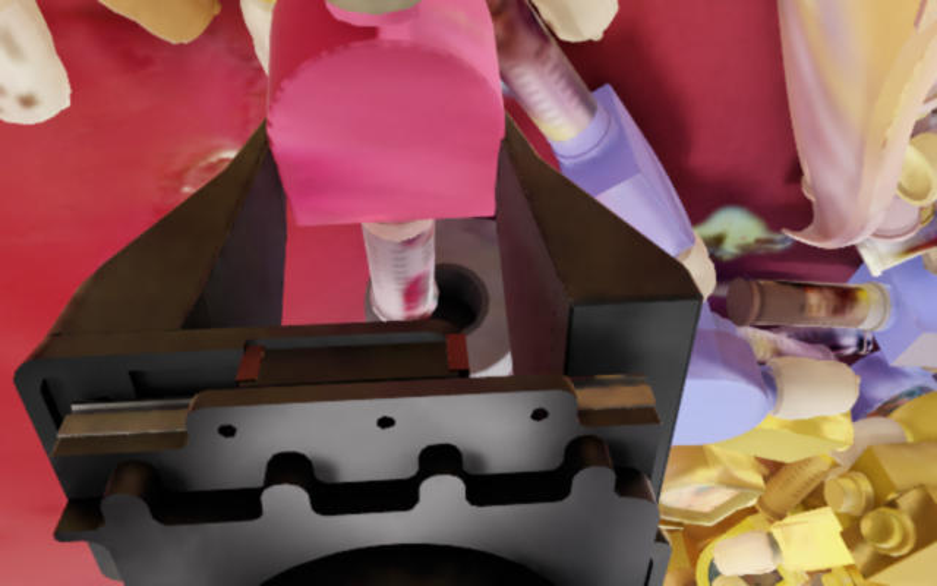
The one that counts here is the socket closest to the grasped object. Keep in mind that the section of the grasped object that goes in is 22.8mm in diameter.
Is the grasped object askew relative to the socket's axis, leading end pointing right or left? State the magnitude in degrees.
0°
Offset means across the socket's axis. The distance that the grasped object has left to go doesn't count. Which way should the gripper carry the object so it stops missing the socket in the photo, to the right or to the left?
It should carry it to the right.
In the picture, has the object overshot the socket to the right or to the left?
It has overshot to the left.
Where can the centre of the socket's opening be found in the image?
[447, 300]
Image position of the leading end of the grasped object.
[404, 297]
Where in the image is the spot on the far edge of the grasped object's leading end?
[404, 267]
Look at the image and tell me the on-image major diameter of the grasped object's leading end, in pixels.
68 px
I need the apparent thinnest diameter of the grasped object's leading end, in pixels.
60 px
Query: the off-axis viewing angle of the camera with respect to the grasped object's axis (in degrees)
25°
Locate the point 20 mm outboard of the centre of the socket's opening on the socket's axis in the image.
[448, 274]
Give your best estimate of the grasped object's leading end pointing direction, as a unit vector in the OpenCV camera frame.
[-0.04, 0.43, 0.90]
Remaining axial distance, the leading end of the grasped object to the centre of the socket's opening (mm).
1 mm
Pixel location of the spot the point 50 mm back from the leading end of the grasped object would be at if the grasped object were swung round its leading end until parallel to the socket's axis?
[399, 222]
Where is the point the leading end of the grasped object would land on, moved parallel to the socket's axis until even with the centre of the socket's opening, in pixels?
[404, 298]
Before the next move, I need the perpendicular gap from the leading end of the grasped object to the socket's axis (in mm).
15 mm
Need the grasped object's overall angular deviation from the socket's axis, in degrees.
1°
